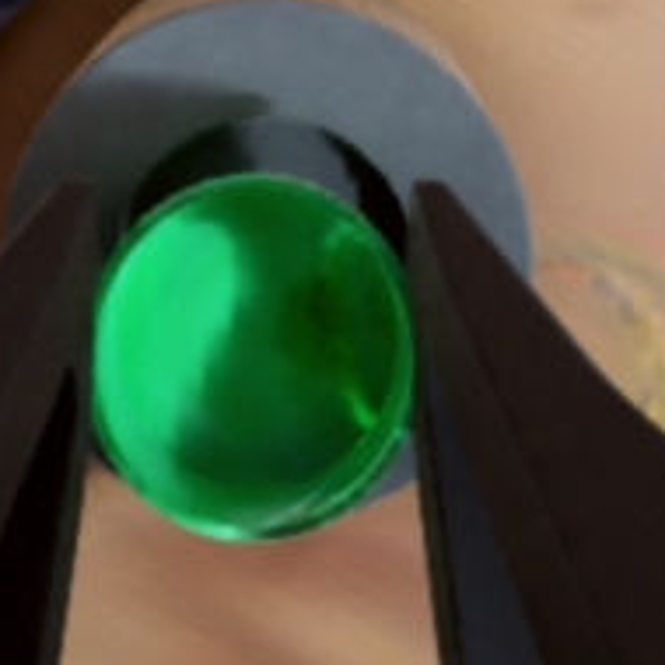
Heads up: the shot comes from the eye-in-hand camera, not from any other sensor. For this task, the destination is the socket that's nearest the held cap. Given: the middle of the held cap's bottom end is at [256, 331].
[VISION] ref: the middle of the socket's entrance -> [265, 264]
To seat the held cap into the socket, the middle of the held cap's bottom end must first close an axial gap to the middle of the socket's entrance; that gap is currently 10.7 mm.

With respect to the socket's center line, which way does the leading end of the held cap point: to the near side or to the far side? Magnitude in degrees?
Far side, 15 degrees
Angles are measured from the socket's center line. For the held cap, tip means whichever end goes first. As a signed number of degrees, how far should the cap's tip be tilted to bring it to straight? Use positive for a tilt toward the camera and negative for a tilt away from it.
+15°
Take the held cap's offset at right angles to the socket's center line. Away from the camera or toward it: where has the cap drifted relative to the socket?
Away from it
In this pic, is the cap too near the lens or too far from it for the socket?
Too far
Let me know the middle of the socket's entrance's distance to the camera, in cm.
13.3 cm
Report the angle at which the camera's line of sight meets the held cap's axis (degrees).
9 degrees
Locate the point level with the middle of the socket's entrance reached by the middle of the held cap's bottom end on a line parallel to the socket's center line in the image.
[260, 286]
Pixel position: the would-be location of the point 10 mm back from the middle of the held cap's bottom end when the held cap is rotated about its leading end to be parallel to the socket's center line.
[252, 382]
